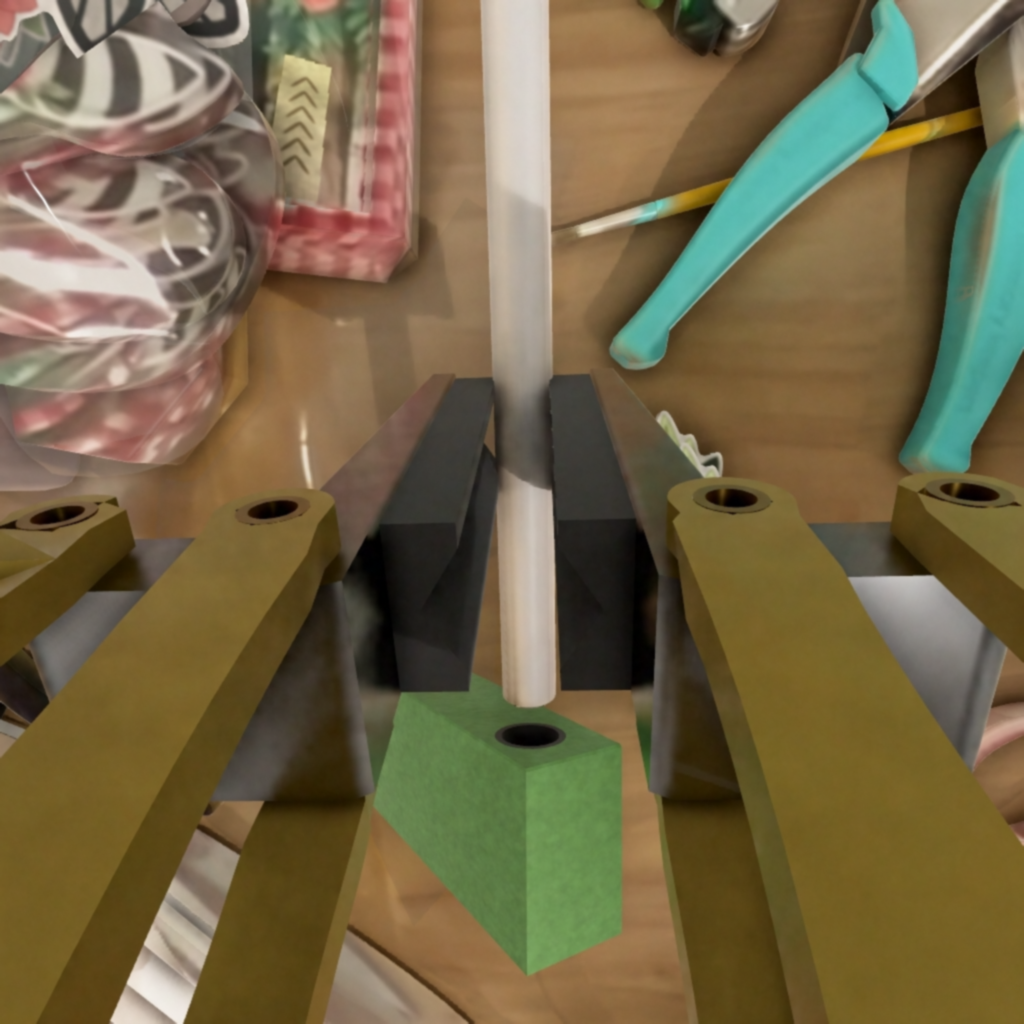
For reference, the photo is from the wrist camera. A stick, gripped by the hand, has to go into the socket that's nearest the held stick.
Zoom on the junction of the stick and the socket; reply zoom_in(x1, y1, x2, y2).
zoom_in(390, 510, 670, 790)
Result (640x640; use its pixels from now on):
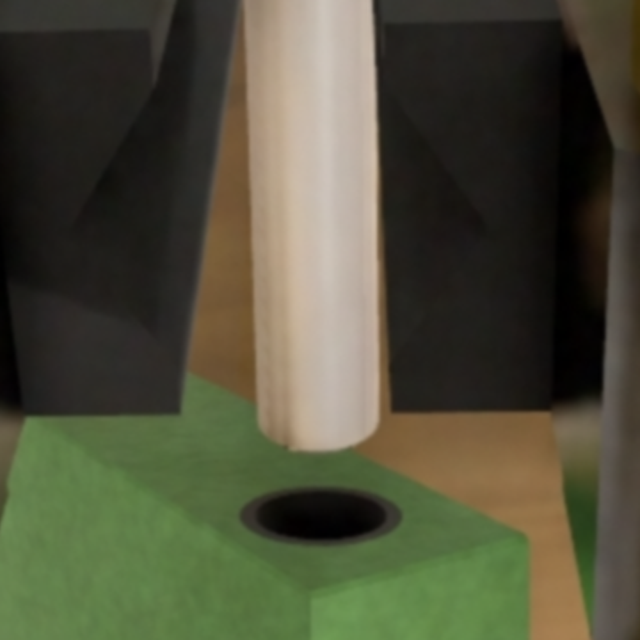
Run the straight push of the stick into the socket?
No. Swing the stick's rear end 12 degrees away from the camera, pivoting on its leading end. Shift the stick 3.9 mm toward the camera. Then guide it straight in.
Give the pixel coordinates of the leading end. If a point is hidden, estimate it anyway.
[318, 425]
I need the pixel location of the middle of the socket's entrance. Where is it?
[320, 514]
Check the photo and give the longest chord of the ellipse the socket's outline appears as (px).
132 px
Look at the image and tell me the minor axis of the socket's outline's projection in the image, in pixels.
48 px
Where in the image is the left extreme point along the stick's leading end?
[258, 426]
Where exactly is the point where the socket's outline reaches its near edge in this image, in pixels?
[320, 540]
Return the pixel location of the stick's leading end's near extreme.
[318, 457]
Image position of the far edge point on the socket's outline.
[320, 491]
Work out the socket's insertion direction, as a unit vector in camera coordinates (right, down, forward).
[0.01, 1.00, 0.04]
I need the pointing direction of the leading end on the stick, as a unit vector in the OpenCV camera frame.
[0.03, 0.97, 0.26]
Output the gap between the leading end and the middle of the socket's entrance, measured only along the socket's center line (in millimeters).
6.8 mm
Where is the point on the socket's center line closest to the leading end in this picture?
[320, 439]
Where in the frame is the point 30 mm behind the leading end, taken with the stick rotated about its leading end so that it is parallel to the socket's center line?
[317, 96]
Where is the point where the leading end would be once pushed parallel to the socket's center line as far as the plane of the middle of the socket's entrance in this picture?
[318, 499]
